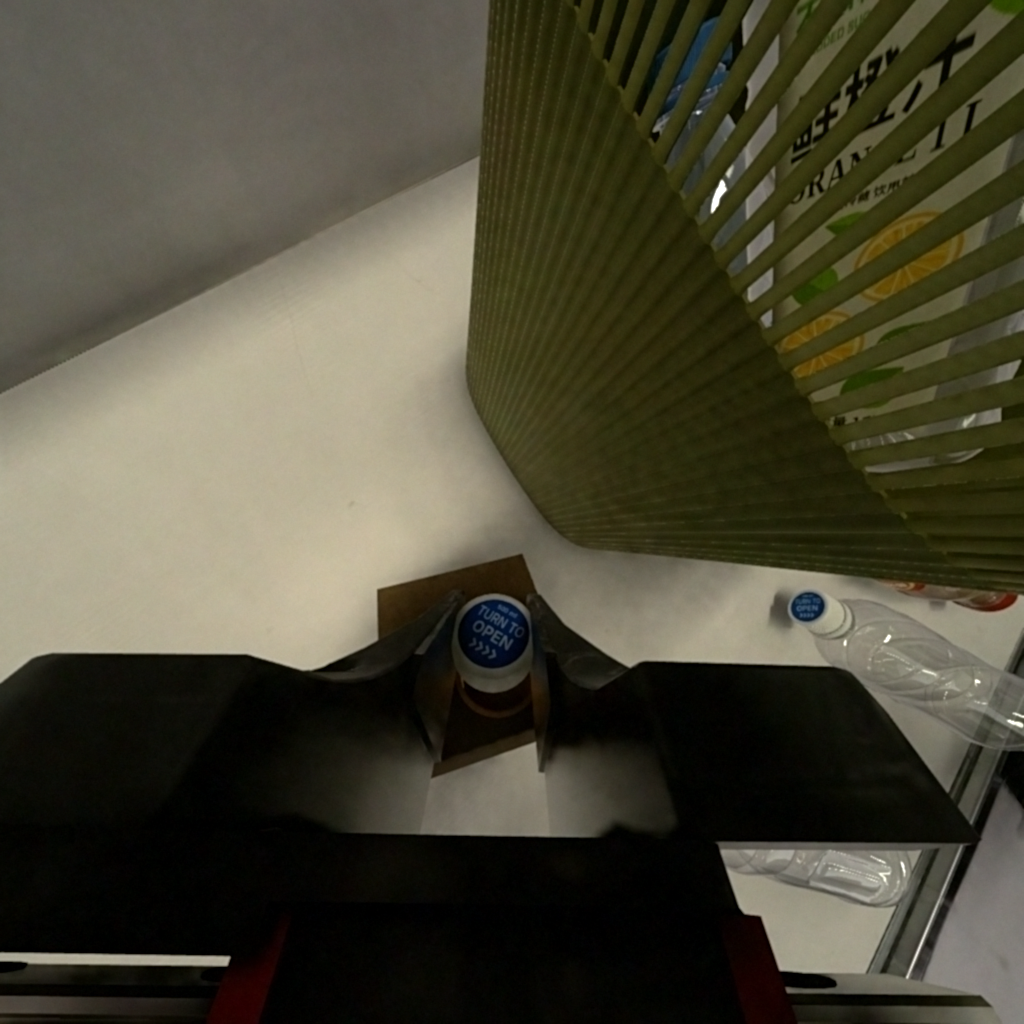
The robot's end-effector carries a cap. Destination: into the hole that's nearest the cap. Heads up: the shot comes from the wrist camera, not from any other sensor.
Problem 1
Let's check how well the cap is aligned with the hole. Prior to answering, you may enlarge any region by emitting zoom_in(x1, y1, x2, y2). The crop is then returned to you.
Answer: zoom_in(420, 580, 590, 750)
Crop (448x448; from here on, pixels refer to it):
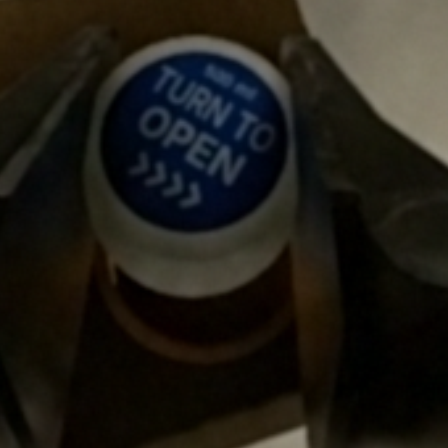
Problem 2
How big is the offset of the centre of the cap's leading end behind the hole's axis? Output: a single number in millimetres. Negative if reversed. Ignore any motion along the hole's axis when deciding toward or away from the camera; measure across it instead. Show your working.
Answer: Leading end at (195, 180), hole at (207, 232)
Gap along the axis ≈ 22.2 mm
Pushed straight in, it lands at (203, 235)
Its miss has a component of 2.2 px toward the viewer
Scale that way ≈ 6.41 px/mm
Offset = 2.2 / 6.41 = 0.3 mm
Final answer: -0.3
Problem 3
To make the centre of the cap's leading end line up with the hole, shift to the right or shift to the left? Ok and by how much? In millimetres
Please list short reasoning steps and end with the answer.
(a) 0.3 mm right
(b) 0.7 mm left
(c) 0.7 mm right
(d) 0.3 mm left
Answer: Leading end at (195, 180), hole at (207, 232)
Gap along the axis ≈ 22.2 mm
Pushed straight in, it lands at (203, 235)
Its miss has a component of 4.2 px to the left
Scale that way ≈ 6.23 px/mm
Offset = 4.2 / 6.23 = 0.7 mm
Final answer: c
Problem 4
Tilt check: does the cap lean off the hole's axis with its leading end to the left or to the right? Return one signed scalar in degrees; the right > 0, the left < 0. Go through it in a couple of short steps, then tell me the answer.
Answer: Leading end at (195, 180)
10 mm back along its center line: (195, 151)
If it were straight, that would be at (191, 151)
The difference has a component of 3.7 px to the right
At about 7.43 px/mm, that's 3.7 / 7.43 = 0.5 mm
Its back end leans asin(0.5 / 10) = 3° that way, so its leading end points to the left
Final answer: -3
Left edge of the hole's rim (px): (107, 251)
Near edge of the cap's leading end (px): (211, 295)
